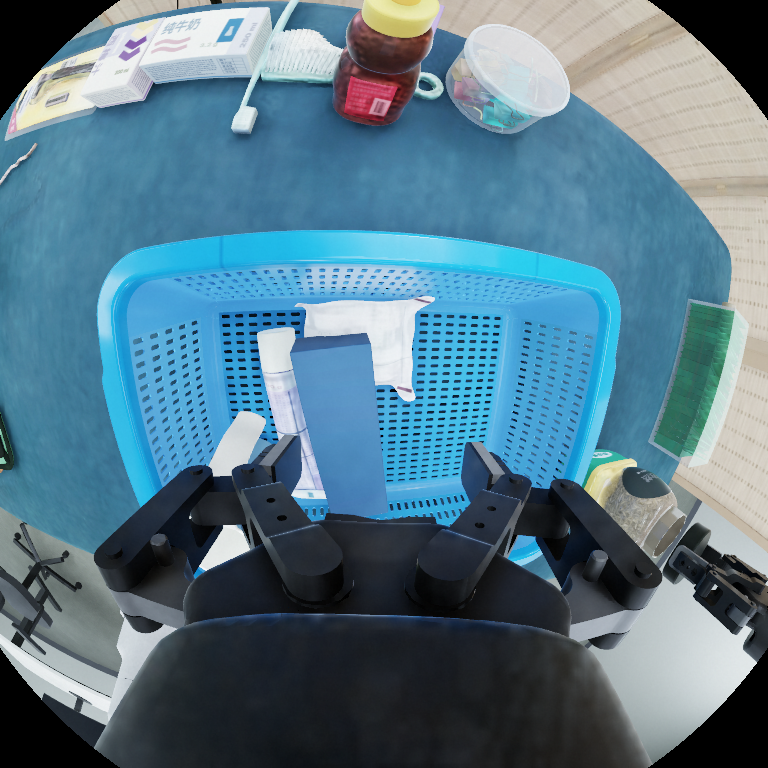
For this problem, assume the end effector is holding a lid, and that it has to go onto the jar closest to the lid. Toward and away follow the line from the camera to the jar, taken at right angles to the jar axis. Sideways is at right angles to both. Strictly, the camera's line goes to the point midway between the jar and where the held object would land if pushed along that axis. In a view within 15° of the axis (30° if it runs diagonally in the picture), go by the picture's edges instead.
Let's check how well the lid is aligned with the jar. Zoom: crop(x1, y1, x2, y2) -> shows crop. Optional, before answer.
crop(620, 490, 720, 590)
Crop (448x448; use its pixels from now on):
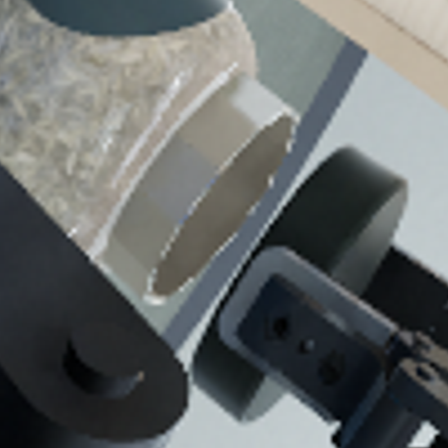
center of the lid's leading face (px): (273,264)
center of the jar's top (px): (225,208)
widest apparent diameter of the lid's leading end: 286 px
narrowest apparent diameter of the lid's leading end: 51 px
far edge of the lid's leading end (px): (291,279)
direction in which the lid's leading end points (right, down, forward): [-0.20, -0.23, 0.95]
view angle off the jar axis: 76°
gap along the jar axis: 21.0 mm
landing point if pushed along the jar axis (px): (215,213)

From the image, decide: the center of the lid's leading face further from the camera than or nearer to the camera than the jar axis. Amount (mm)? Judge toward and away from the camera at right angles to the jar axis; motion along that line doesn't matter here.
Unclear from this view: somewhere between 15.0 mm nearer and 6.0 mm further. A closer look or another angle would help.

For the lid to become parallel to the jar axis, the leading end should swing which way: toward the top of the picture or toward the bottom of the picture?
up

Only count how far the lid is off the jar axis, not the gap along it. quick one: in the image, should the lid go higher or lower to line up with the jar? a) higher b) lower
a

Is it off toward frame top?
No
